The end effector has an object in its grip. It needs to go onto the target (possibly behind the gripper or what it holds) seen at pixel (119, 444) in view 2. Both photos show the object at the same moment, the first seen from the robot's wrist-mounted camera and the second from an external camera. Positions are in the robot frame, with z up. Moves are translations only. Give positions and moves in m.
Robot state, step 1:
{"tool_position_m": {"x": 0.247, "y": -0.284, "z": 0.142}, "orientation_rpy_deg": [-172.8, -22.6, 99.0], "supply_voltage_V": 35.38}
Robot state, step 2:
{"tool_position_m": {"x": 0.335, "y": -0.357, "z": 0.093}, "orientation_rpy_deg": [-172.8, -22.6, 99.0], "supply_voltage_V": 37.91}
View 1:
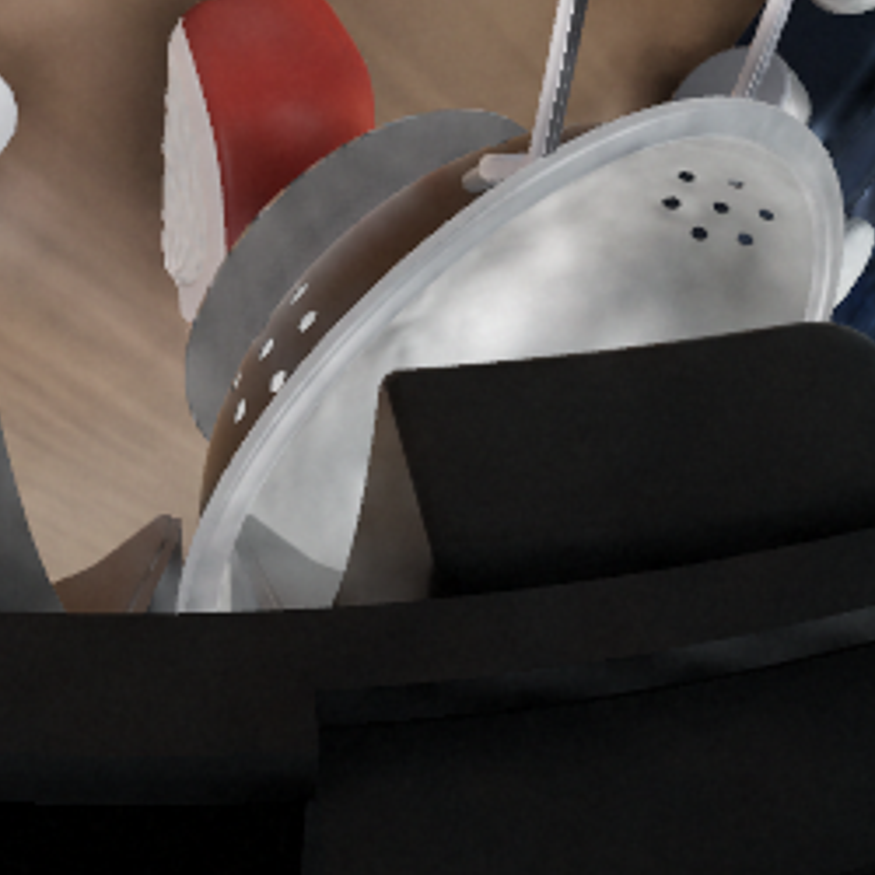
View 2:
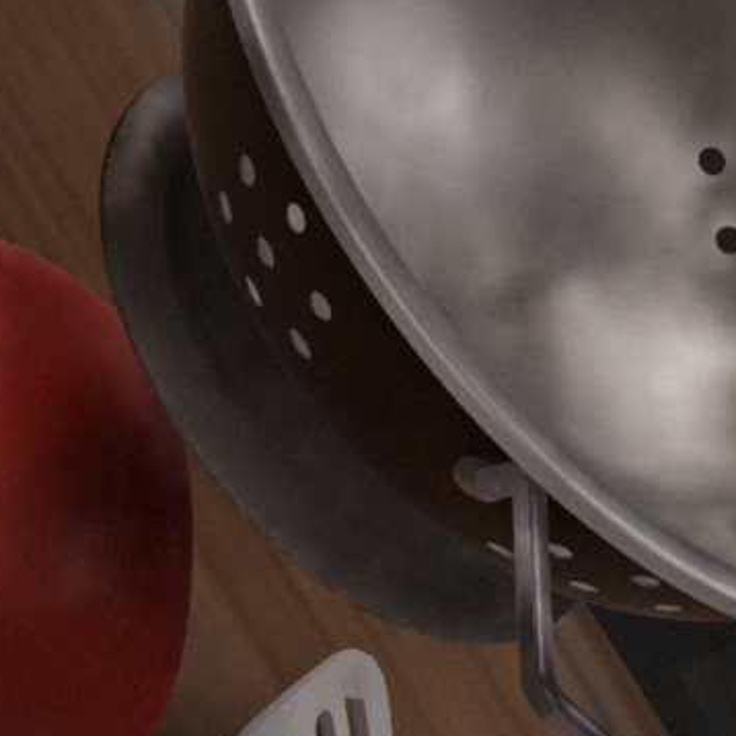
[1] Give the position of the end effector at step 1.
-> {"x": 0.247, "y": -0.284, "z": 0.142}

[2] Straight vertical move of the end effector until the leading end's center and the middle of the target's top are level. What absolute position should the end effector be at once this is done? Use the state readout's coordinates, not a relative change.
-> {"x": 0.335, "y": -0.357, "z": 0.064}
